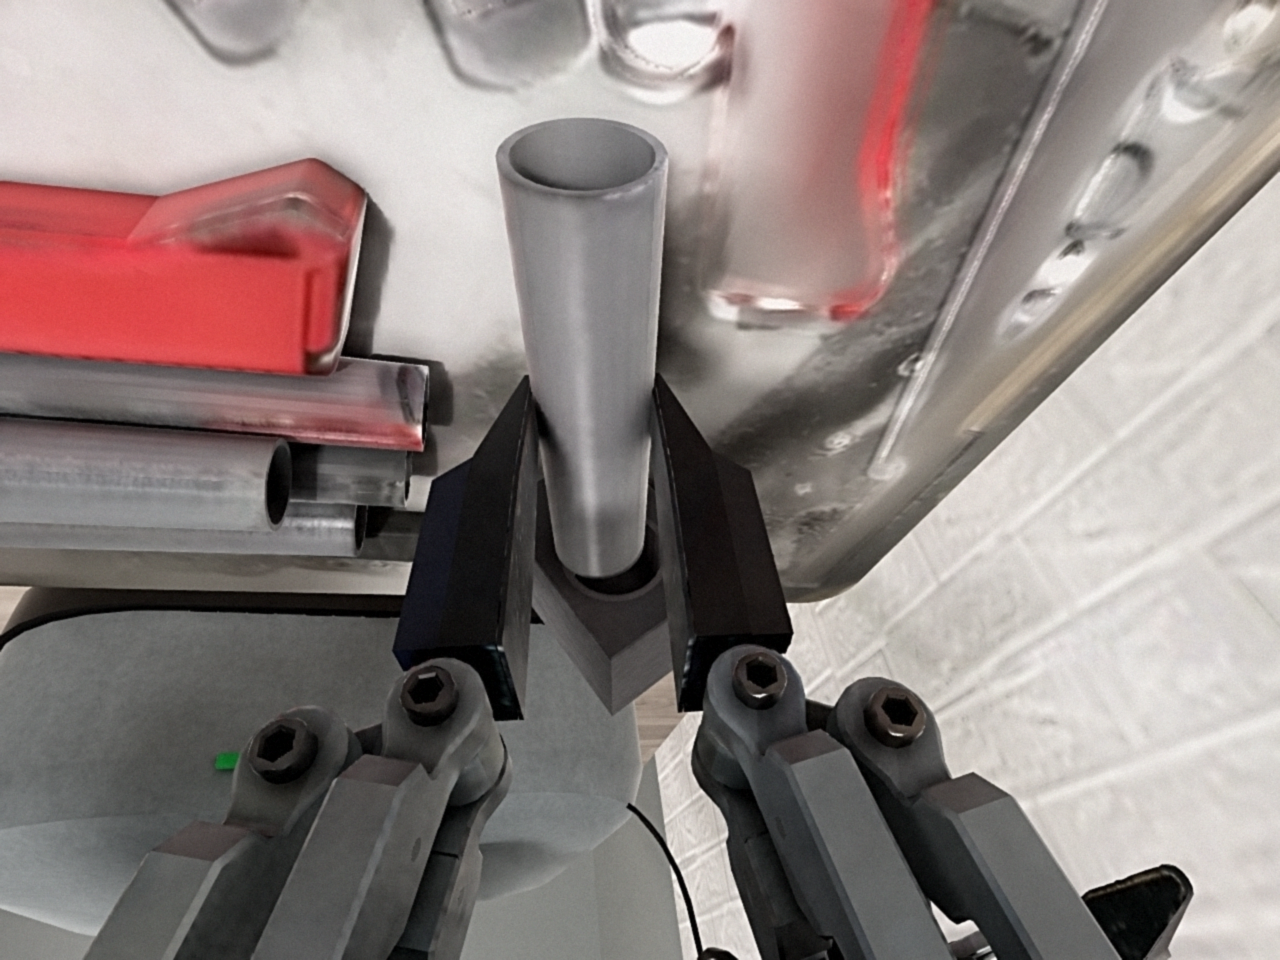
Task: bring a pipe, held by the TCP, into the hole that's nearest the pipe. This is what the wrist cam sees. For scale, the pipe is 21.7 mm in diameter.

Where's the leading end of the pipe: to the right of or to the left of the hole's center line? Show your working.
Leading end at (599, 539), hole at (615, 552)
Gap along the axis ≈ 15.4 mm
Pushed straight in, it lands at (600, 571)
Its miss has a component of 14.7 px to the left
Scale that way ≈ 3.75 px/mm
Offset = 14.7 / 3.75 = 3.9 mm
Answer: left
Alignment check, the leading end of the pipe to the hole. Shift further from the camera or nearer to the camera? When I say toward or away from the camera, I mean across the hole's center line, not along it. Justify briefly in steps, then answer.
Leading end at (599, 539), hole at (615, 552)
Gap along the axis ≈ 15.4 mm
Pushed straight in, it lands at (600, 571)
Its miss has a component of 19.1 px nearer to the camera
Scale that way ≈ 3.22 px/mm
Offset = 19.1 / 3.22 = 5.9 mm
Answer: further
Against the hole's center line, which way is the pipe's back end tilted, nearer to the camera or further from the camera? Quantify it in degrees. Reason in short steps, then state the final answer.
If it were straight, the pipe would be seen about 34° from end-on
It's seen about 32° from end-on
Its back end leans 34 - 32 = 2° nearer to the camera, so its leading end points further from the camera
Answer: 2° nearer
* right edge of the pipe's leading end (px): (644, 538)
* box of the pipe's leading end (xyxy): [554, 503, 643, 579]
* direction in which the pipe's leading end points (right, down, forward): [-0.03, 0.61, 0.79]
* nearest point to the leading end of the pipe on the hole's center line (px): (614, 519)
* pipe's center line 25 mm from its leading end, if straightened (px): (596, 474)
